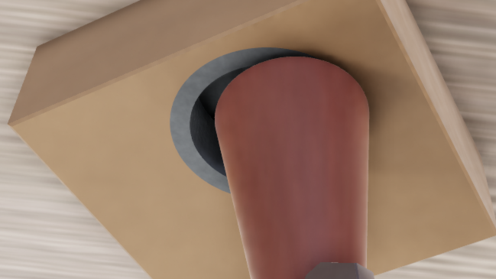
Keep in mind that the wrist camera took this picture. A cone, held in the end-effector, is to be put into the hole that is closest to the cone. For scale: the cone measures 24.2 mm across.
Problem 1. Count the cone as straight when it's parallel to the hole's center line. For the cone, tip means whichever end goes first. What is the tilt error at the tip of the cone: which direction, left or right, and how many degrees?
Left, 4°

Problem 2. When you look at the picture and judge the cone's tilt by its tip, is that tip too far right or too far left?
The tip is too far left.

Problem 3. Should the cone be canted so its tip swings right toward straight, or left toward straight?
Right

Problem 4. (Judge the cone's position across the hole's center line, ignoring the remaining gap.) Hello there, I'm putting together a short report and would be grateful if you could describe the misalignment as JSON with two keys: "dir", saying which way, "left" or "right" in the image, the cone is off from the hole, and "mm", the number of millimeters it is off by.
{"dir": "right", "mm": 3.6}

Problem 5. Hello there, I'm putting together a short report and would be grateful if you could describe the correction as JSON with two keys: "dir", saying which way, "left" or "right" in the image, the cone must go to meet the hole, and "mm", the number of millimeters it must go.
{"dir": "left", "mm": 3.6}

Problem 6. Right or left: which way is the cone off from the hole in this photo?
It's off to the right.

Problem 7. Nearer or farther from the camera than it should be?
nearer
